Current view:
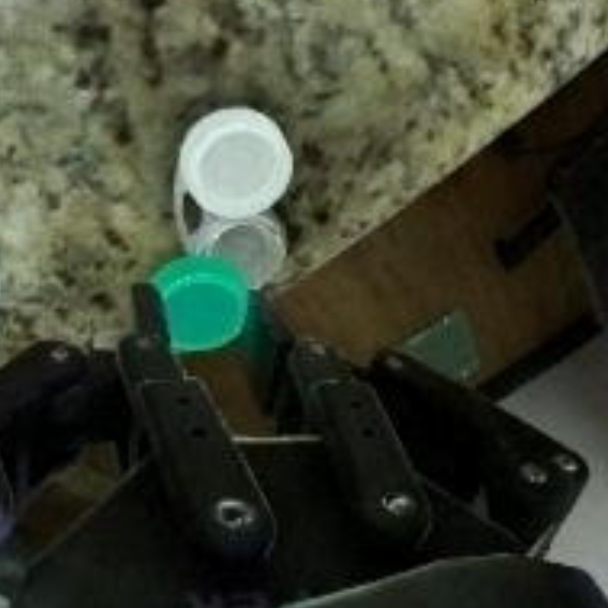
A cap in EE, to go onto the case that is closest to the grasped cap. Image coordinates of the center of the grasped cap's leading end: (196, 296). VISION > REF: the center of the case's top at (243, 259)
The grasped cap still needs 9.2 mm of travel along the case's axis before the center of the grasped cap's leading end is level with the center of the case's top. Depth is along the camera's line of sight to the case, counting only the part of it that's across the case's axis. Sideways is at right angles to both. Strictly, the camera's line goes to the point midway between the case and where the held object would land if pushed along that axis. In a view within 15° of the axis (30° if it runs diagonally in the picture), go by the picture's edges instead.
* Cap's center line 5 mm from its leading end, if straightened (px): (198, 307)
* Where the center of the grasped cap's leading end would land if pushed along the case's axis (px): (191, 278)
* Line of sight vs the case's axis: 38°
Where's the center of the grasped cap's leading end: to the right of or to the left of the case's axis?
Left
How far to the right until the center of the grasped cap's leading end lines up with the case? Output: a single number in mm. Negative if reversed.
+17
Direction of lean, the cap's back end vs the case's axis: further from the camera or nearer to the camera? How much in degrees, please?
0°
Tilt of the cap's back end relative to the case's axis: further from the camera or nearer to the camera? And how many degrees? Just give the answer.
0°
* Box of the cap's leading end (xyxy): [144, 254, 246, 334]
